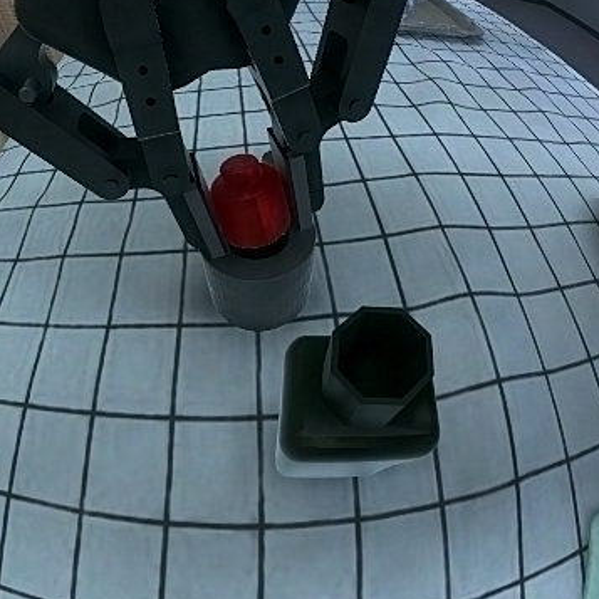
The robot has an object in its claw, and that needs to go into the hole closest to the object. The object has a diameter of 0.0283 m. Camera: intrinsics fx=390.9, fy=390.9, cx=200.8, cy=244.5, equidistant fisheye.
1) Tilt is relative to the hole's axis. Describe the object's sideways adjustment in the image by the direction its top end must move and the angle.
Right, 9.9°

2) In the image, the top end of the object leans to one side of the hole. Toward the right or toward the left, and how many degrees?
Toward the left, 9.9°

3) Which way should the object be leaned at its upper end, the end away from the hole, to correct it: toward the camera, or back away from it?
Toward the camera

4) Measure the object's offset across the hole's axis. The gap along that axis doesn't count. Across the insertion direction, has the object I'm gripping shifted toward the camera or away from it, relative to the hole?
It has shifted toward the camera.

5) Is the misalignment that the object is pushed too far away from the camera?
No
